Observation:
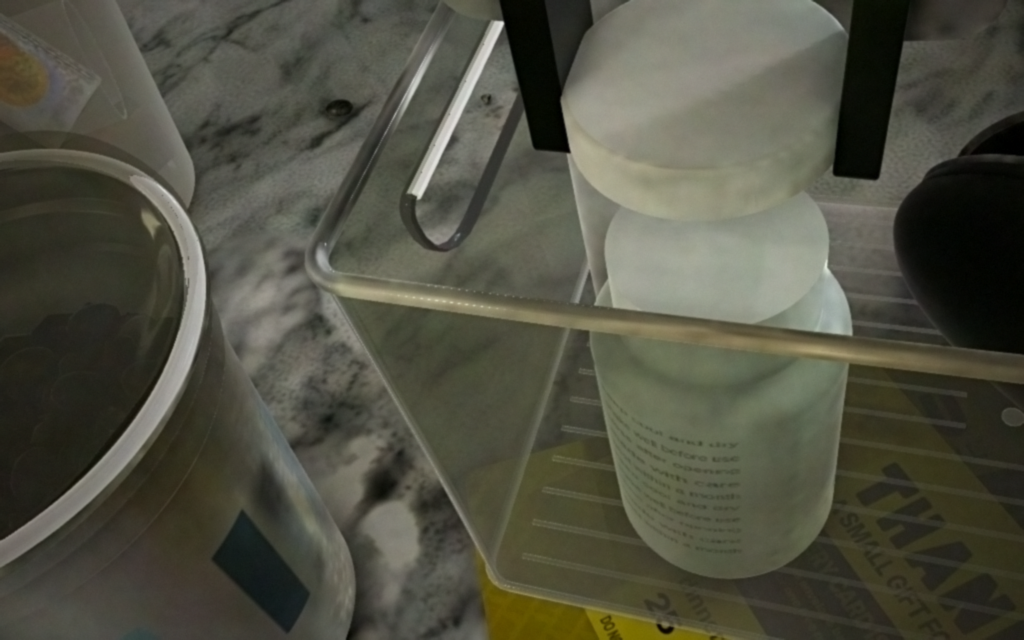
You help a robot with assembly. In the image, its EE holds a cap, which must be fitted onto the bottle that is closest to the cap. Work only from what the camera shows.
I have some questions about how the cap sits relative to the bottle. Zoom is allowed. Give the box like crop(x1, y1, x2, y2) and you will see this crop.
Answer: crop(470, 0, 920, 450)
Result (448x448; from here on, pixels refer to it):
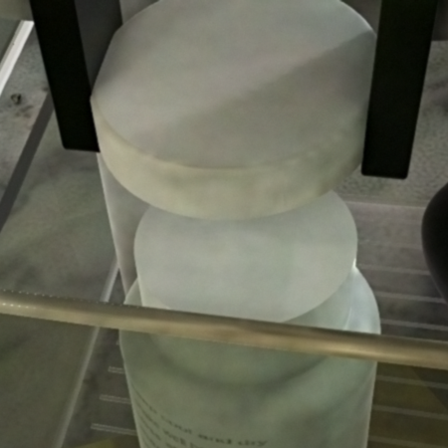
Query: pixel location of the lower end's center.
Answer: (234, 117)
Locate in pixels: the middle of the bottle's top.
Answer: (243, 239)
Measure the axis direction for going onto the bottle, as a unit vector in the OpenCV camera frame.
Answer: [0.19, 0.60, 0.78]
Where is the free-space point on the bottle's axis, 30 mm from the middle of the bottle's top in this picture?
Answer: (236, 117)
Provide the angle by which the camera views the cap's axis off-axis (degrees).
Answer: 47
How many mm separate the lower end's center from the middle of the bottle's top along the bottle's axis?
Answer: 25 mm
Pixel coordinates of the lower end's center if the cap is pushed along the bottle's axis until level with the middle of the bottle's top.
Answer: (239, 218)
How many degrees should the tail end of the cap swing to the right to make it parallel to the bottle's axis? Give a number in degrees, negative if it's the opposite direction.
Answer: 0
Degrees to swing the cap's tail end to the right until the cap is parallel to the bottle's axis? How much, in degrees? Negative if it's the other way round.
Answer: 0
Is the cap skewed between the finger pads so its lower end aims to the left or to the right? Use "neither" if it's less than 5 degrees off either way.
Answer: neither
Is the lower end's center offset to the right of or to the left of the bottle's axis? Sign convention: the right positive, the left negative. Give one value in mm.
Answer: 0
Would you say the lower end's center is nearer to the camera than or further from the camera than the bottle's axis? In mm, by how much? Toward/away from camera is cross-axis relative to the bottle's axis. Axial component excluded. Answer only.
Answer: 5 mm further
